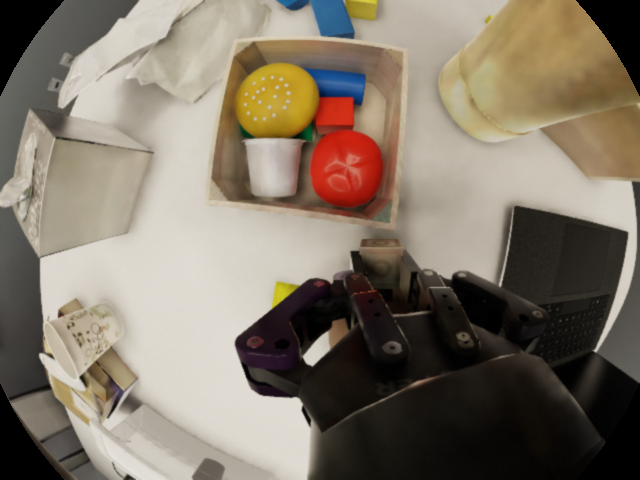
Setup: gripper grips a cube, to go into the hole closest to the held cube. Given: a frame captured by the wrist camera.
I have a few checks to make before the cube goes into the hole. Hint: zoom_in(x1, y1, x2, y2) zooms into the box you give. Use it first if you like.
zoom_in(330, 230, 430, 330)
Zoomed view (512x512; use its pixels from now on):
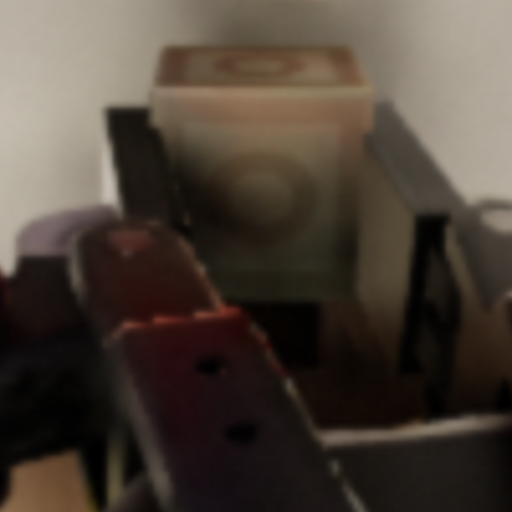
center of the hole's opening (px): x=236, y=325
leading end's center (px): x=255, y=263
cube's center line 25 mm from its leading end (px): x=259, y=94
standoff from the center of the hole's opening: 6 mm
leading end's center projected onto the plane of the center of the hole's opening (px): x=254, y=304
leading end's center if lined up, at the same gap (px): x=237, y=283
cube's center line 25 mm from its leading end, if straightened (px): x=258, y=93
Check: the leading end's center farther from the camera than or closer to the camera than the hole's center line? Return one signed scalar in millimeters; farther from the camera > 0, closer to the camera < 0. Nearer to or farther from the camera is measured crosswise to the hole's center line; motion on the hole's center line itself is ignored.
8
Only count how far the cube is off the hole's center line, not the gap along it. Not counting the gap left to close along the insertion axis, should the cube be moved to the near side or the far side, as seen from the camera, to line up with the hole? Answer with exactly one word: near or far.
near
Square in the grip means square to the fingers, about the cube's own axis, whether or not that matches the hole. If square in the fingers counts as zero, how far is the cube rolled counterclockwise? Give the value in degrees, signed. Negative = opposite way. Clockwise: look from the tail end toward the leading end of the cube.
-9
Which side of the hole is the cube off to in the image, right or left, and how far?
Right, 2 mm
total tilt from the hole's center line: 1°
